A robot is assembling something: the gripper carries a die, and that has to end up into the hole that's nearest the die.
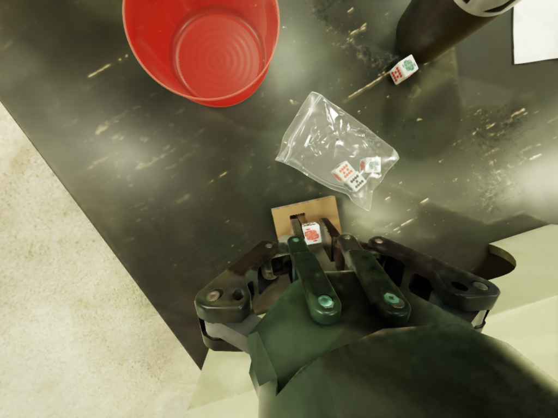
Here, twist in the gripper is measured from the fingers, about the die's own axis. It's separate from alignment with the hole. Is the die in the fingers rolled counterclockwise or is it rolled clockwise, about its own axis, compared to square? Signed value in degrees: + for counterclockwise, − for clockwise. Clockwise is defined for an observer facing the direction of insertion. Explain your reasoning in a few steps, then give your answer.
Across its leading end, its midline runs from (299, 232) to (316, 229)
Square in the fingers, that would run from (299, 231) to (316, 231)
So it's rolled about 8° counterclockwise
Answer: +8

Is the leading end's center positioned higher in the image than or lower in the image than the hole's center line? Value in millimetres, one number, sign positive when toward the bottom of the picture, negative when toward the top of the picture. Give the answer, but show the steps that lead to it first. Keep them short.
Leading end at (308, 231), hole at (299, 222)
Gap along the axis ≈ 26.8 mm
Pushed straight in, it lands at (303, 225)
Its miss has a component of 3.7 px toward the bottom of the picture
Scale that way ≈ 0.93 px/mm
Offset = 3.7 / 0.93 = 4.0 mm
Answer: +4.0

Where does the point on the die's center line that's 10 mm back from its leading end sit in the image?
(310, 233)

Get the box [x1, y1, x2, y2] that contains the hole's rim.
[289, 212, 308, 231]

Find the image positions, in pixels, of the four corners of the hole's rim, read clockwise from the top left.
(289, 215), (305, 212), (308, 228), (292, 231)

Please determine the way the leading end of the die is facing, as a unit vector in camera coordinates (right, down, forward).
[-0.04, -0.08, 1.00]

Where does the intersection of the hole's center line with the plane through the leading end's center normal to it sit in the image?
(303, 227)
